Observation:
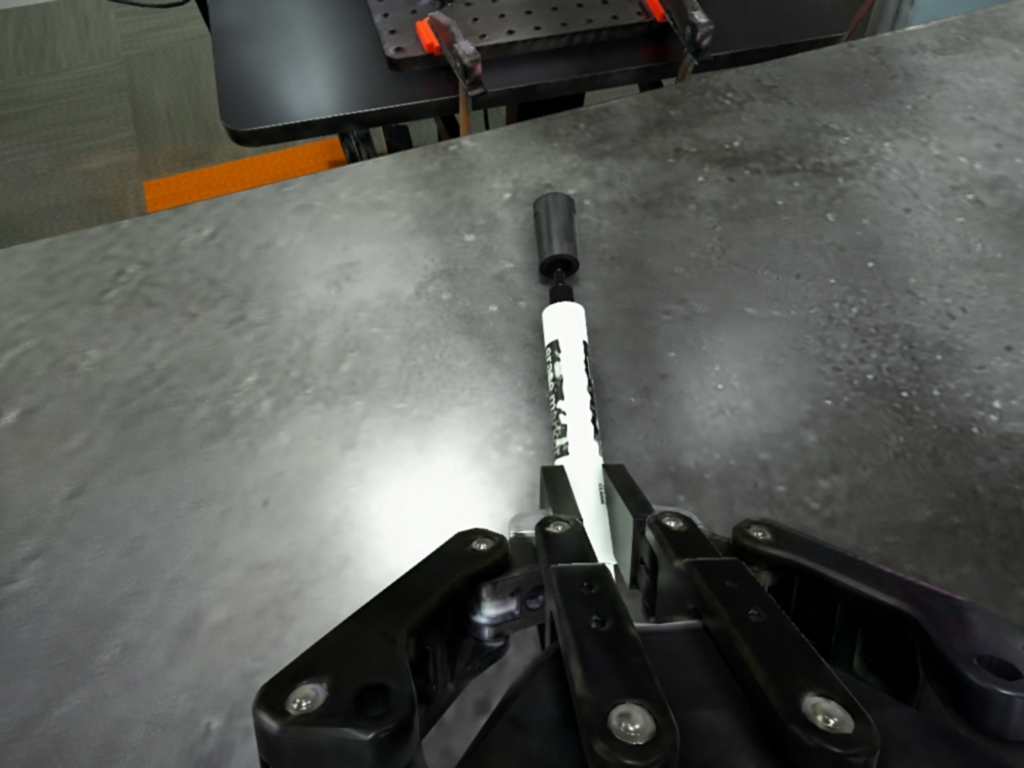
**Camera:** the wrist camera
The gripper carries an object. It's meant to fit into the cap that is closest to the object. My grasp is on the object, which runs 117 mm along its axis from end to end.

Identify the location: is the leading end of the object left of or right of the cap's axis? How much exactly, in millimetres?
left, 0.4 mm
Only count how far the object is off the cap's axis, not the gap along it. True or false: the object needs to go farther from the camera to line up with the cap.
True
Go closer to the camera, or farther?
Farther.
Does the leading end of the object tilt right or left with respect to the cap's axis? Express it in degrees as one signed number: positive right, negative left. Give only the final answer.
-0.2
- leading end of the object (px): [558, 269]
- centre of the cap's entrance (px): [559, 267]
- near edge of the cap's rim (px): [558, 258]
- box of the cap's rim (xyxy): [546, 258, 572, 275]
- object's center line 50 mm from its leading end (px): [570, 382]
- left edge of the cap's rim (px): [546, 268]
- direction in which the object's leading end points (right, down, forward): [-0.04, -0.90, 0.43]
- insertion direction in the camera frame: [-0.04, -0.90, 0.43]
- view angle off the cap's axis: 52.4 degrees
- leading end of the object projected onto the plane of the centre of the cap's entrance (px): [558, 264]
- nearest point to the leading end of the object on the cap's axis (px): [559, 271]
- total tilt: 0.4 degrees
